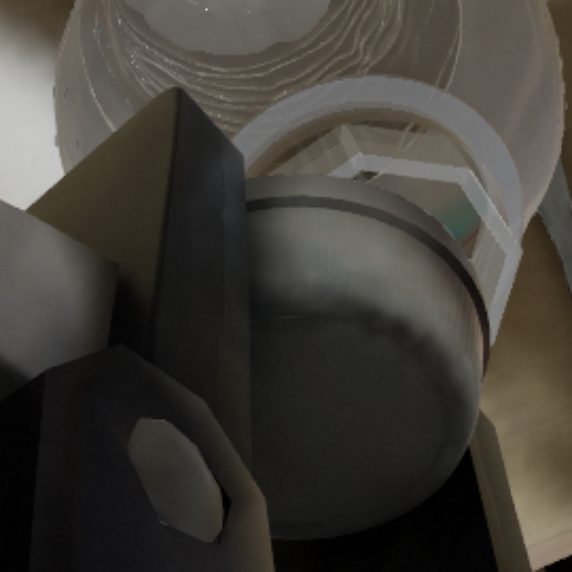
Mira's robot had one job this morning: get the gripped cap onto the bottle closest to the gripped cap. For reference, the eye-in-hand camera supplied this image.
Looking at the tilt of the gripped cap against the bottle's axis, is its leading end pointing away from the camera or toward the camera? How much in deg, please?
5° toward
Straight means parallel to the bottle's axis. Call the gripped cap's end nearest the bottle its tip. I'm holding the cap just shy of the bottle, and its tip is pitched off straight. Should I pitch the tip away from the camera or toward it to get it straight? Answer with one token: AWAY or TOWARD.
AWAY
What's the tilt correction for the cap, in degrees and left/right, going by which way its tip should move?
10° left
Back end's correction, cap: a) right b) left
a
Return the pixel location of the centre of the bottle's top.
(384, 285)
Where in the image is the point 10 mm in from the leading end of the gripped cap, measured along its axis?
(295, 419)
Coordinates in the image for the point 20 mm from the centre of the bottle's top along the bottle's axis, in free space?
(442, 426)
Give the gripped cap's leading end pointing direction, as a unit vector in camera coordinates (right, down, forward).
[0.08, -0.64, 0.76]
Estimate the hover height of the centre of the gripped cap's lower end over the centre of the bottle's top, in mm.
5
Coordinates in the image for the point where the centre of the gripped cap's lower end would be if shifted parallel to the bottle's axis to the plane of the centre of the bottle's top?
(290, 301)
